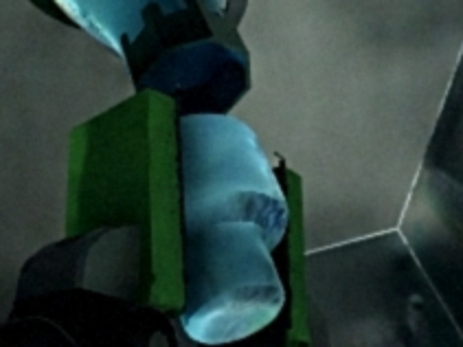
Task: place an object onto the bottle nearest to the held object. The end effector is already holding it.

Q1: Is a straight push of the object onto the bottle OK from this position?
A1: Not yet. Move the object 8.9 mm right and 6.5 mm to the near side. Then guide it straight on.
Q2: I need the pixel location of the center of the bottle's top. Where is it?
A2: (195, 86)
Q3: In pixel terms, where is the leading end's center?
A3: (183, 166)
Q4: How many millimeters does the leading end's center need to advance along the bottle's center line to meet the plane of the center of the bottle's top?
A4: 15.4 mm
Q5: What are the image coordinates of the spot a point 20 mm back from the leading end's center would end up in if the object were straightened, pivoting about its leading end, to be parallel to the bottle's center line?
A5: (210, 244)
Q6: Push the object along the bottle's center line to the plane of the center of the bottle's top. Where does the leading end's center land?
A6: (166, 117)
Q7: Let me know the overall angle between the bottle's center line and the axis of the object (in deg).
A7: 1
